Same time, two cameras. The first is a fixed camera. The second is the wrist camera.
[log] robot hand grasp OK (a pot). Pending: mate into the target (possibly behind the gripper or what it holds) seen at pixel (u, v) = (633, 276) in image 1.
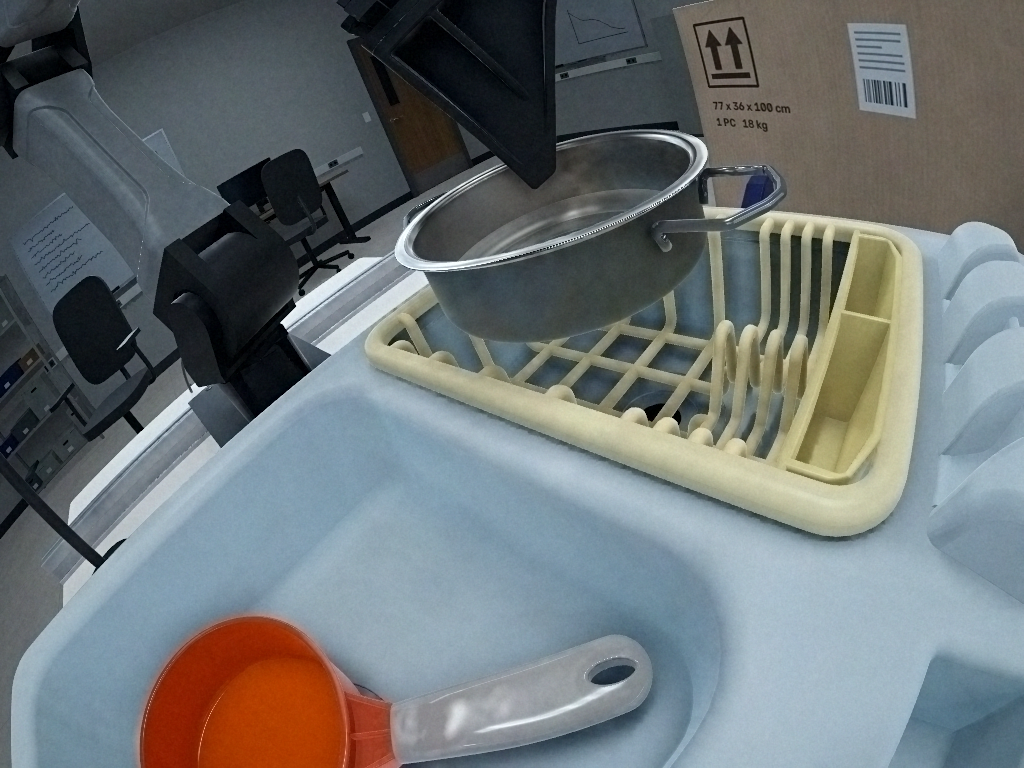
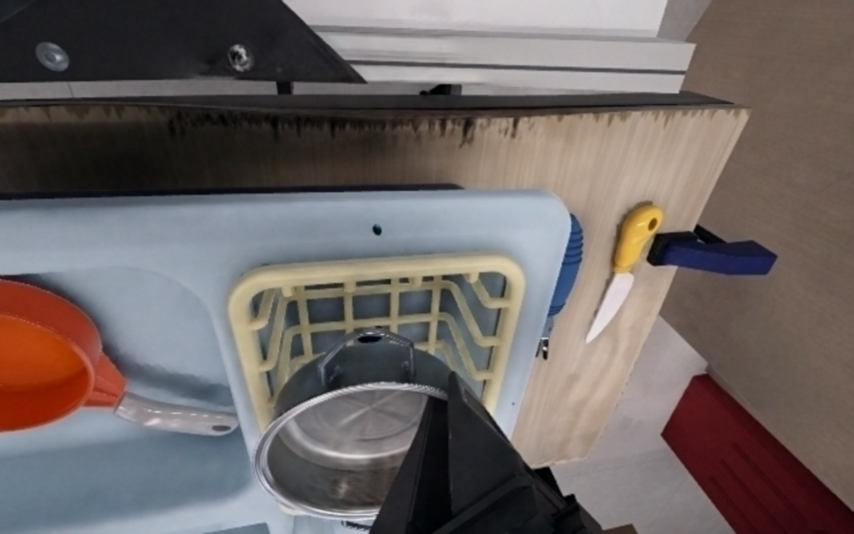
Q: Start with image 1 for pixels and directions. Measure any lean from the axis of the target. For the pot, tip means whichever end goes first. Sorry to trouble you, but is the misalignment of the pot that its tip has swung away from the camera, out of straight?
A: Yes
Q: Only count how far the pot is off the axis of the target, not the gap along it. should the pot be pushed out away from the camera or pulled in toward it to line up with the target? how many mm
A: pulled in toward the camera, 3.5 mm
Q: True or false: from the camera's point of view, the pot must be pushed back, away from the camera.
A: False
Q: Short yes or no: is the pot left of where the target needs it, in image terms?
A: Yes
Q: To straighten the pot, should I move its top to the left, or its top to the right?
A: Top to the right
